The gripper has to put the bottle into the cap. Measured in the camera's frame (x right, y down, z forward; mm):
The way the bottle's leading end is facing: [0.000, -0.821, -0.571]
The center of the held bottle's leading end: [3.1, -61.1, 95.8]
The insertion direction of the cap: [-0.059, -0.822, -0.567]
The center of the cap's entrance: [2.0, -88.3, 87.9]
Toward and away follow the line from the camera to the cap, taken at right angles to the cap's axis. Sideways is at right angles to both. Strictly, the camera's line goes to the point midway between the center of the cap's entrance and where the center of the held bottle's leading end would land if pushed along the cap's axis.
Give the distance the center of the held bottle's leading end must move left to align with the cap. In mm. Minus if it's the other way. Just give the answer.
0
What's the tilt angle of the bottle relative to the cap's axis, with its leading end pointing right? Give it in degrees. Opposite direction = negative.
3
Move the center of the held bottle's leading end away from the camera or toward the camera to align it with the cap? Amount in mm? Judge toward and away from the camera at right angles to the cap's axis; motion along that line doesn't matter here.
away, 9 mm
